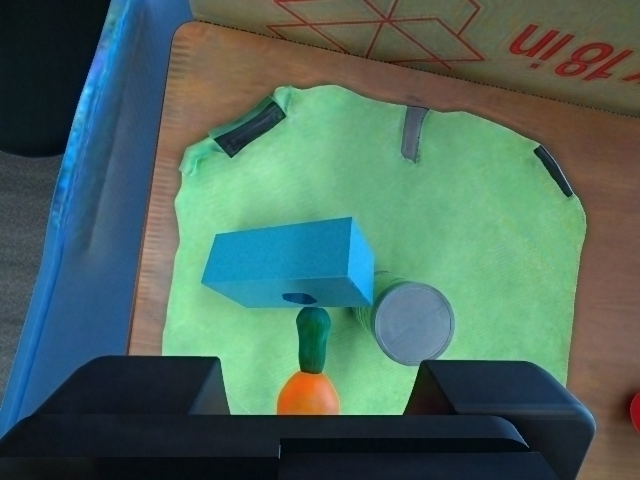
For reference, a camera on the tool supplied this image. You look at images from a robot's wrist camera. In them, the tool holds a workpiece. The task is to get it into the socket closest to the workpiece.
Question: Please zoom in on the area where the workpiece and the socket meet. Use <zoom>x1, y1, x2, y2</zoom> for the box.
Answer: <zoom>220, 270, 420, 470</zoom>
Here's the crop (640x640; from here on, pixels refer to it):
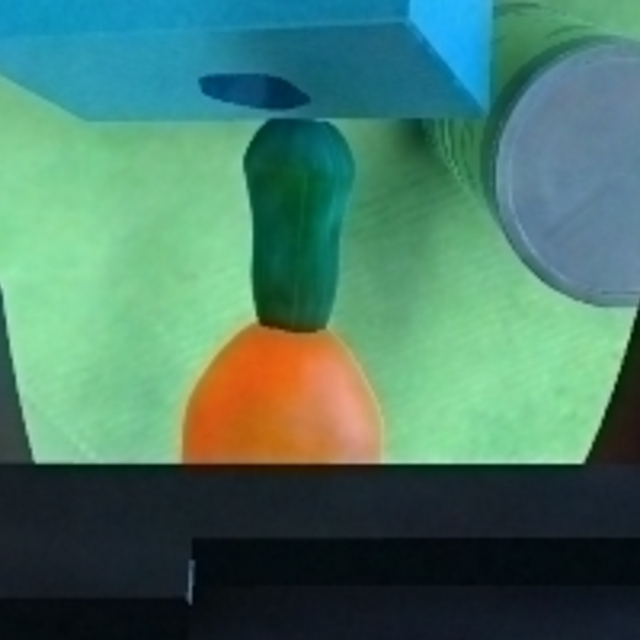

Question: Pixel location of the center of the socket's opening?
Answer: [254, 91]

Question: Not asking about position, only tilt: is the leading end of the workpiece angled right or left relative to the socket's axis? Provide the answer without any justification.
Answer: left

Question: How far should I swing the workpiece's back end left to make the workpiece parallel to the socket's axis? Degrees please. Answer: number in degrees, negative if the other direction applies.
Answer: +5

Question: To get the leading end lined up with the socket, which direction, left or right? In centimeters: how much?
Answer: 0.78 cm left

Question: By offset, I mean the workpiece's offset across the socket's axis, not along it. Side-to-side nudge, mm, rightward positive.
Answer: -7.8 mm

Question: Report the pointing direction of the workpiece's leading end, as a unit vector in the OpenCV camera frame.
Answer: [0.05, -0.97, 0.22]

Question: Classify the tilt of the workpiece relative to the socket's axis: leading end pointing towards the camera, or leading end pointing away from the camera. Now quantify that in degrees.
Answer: 15° towards

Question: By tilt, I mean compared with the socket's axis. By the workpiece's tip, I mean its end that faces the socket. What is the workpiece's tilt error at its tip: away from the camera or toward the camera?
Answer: The tip is off by 15° toward the camera.

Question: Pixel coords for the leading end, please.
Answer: [300, 118]

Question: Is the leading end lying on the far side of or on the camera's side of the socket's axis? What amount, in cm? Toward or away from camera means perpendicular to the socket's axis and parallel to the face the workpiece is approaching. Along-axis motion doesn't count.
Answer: 0.83 cm to the camera's side

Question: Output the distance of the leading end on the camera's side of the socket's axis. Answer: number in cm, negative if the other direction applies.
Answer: +0.83

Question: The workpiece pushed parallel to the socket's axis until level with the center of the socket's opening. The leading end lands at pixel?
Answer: [304, 82]

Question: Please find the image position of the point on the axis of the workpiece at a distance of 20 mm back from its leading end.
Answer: [293, 253]
